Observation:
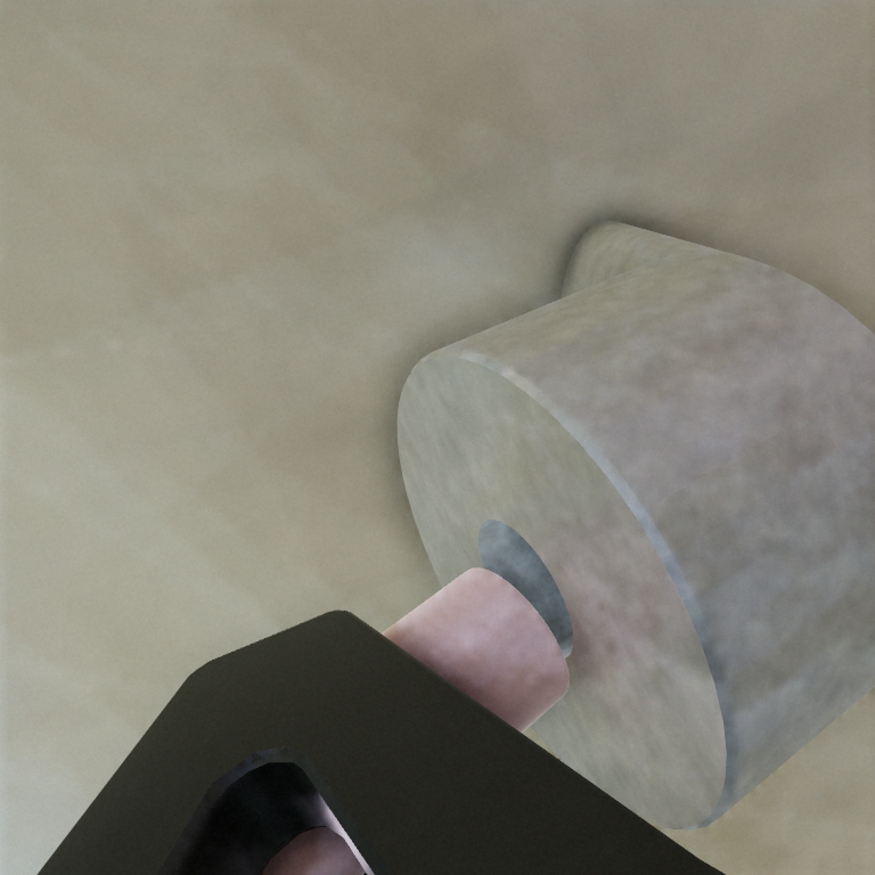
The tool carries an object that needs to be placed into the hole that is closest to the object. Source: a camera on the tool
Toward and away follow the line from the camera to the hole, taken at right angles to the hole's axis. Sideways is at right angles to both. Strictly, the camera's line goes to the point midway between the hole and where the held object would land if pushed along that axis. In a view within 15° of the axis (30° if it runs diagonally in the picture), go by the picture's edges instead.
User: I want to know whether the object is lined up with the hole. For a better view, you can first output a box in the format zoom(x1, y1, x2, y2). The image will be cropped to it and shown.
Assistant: zoom(400, 440, 730, 770)
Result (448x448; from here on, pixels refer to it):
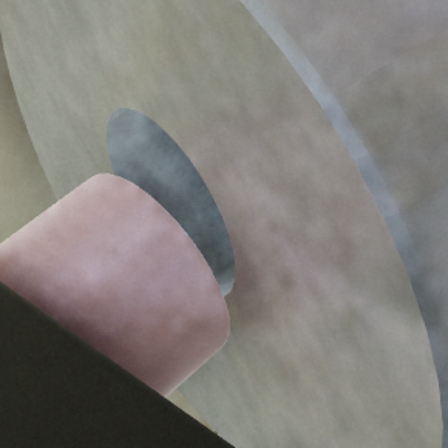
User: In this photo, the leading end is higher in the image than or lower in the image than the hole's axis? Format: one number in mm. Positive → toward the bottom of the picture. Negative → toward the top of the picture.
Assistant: 2.7
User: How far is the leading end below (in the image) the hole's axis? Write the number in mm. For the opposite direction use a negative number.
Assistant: 2.7
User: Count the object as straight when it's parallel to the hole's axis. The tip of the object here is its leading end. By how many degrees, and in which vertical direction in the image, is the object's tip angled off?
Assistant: 6.7° up
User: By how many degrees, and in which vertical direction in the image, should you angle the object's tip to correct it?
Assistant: 6.7° down
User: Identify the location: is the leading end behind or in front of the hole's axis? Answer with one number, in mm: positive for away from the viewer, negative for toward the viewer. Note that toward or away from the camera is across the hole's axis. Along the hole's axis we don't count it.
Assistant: -0.4
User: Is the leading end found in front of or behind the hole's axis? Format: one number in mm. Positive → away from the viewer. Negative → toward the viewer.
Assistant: -0.4
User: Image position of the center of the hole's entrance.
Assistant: (166, 202)
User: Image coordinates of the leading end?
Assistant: (159, 255)
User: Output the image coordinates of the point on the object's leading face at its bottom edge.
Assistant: (224, 343)
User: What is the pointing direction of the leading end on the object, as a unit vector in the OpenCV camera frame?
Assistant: [0.78, -0.48, 0.40]
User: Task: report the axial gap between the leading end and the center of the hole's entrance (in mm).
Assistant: 2.5
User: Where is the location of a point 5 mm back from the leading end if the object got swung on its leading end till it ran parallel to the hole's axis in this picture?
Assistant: (96, 294)
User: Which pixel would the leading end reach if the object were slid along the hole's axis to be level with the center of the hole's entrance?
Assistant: (189, 237)
